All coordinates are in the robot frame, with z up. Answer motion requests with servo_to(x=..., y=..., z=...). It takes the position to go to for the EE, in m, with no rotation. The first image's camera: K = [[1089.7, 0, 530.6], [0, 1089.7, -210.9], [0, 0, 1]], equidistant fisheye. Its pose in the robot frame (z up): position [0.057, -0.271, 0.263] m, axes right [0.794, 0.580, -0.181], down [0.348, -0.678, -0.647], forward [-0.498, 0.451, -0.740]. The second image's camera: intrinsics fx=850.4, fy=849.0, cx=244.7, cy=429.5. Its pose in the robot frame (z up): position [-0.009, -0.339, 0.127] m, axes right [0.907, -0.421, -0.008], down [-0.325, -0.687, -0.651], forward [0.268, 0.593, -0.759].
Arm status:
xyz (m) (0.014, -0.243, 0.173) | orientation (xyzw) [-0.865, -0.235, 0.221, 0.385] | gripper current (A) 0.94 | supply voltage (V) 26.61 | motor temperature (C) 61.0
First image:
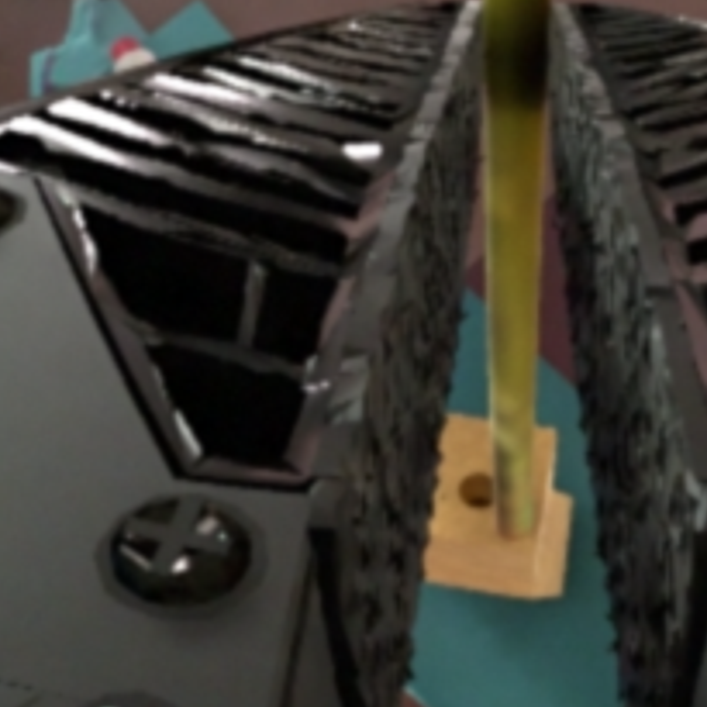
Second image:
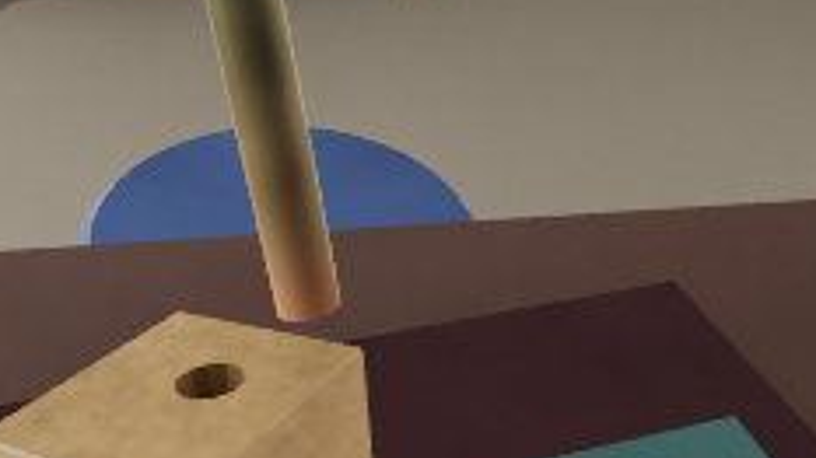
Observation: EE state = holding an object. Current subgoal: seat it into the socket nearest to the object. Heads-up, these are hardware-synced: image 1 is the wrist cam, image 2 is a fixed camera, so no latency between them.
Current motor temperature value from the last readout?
61.0 C
